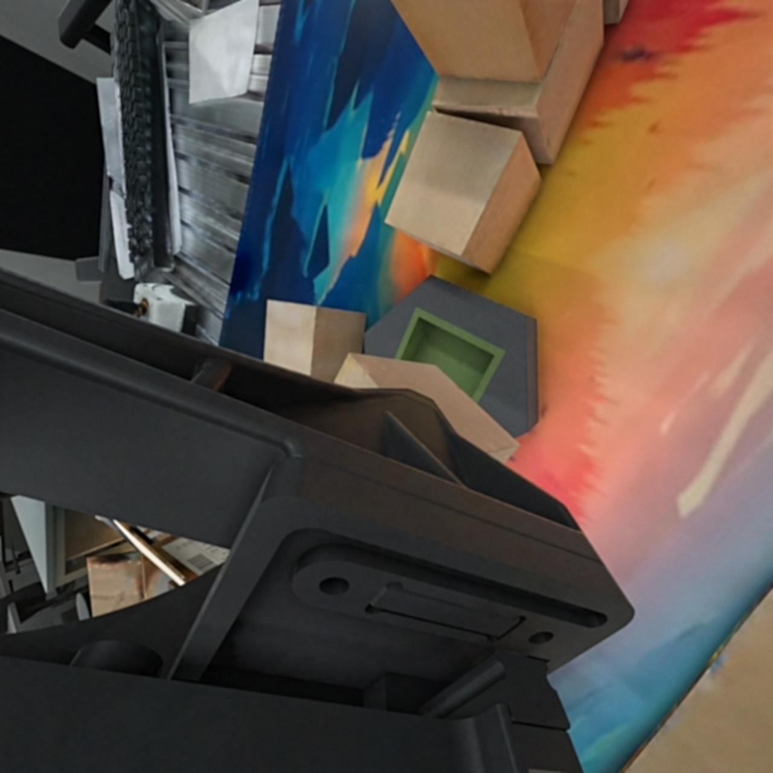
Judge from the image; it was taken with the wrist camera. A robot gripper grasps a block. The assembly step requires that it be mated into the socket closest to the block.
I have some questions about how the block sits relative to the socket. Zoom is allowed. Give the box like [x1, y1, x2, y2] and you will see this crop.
[320, 250, 770, 700]
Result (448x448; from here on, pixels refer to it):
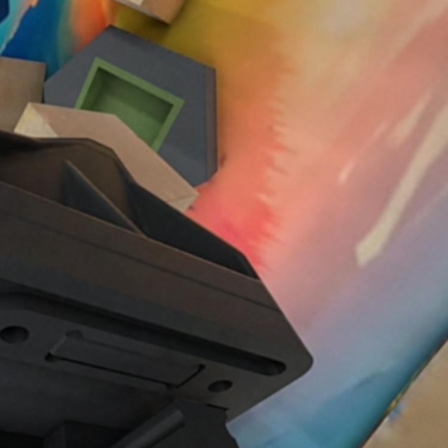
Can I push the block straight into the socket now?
No. Tilt the block's tail end 10° down in the image and 7° towards the camera, pivoting on its leading end. Turn it 9° counterclockwise, as seen from its tail end. Move the block 39.1 mm up in the image and 14.8 mm away from the camera. Then guide it straight in.
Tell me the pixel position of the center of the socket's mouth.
(113, 125)
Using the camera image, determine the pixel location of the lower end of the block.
(118, 195)
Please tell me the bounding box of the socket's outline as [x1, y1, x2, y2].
[65, 65, 174, 186]
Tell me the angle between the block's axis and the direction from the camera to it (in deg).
35°
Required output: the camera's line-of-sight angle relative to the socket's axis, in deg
26°
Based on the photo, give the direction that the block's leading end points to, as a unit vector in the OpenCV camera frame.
[0.69, 0.04, 0.72]
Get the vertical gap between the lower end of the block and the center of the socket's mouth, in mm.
51.1 mm
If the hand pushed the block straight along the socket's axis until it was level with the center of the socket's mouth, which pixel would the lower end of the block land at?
(153, 176)
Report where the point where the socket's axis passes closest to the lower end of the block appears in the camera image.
(72, 132)
